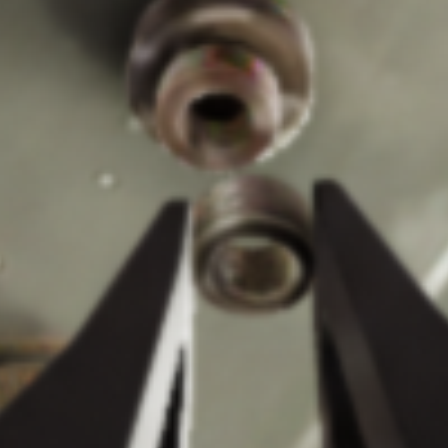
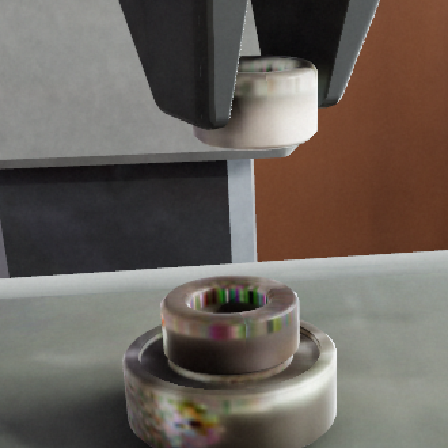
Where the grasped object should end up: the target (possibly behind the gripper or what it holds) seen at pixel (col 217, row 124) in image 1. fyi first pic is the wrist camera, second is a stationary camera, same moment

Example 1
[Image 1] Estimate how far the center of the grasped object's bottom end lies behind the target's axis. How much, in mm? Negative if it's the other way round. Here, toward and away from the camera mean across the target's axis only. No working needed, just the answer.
-0.7
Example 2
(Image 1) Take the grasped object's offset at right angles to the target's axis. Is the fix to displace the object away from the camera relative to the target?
Yes
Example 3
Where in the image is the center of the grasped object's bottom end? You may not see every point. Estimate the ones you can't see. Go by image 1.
[251, 219]
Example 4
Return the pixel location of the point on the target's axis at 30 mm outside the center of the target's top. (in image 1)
[209, 277]
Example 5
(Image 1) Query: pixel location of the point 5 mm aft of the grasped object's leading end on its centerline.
[252, 248]
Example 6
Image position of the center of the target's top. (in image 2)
[228, 296]
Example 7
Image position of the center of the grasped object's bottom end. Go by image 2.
[254, 137]
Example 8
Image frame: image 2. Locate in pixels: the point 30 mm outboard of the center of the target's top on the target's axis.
[217, 66]
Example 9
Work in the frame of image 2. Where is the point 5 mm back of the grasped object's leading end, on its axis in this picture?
[253, 97]
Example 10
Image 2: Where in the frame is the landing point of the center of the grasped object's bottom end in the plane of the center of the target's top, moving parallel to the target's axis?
[259, 287]
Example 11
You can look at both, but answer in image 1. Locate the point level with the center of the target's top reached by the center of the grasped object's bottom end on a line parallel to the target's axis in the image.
[251, 122]
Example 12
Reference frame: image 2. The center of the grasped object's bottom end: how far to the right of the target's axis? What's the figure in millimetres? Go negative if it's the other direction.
4.3
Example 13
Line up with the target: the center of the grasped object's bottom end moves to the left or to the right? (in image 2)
left
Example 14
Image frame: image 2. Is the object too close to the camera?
No.
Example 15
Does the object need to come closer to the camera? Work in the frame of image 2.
Yes.
